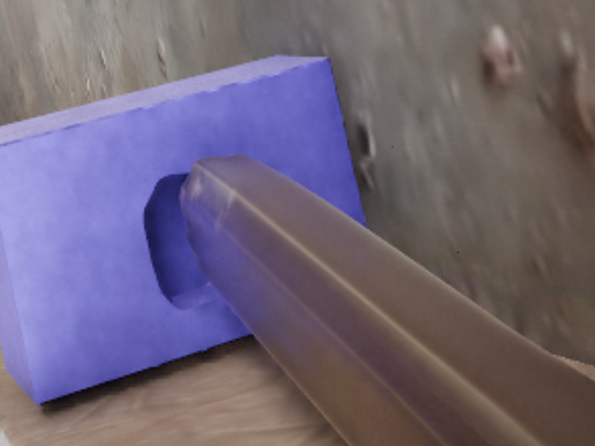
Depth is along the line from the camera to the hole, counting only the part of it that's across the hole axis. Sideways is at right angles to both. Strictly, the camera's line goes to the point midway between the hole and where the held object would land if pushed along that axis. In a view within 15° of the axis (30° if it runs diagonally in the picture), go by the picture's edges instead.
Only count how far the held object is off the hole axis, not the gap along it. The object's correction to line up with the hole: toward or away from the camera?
Toward
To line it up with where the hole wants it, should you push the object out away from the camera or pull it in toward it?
Pull in
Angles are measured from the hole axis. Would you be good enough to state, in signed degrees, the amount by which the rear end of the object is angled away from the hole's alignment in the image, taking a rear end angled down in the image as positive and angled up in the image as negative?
+5.4°
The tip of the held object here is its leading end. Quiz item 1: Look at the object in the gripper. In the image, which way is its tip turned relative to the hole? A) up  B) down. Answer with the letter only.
A
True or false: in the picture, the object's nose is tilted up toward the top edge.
True
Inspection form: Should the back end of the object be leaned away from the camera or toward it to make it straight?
The back end should be leaned 8.2° away from the camera.
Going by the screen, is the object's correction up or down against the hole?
The correction is down on the screen.
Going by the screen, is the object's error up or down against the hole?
The error is up on the screen.
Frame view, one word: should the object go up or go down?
down
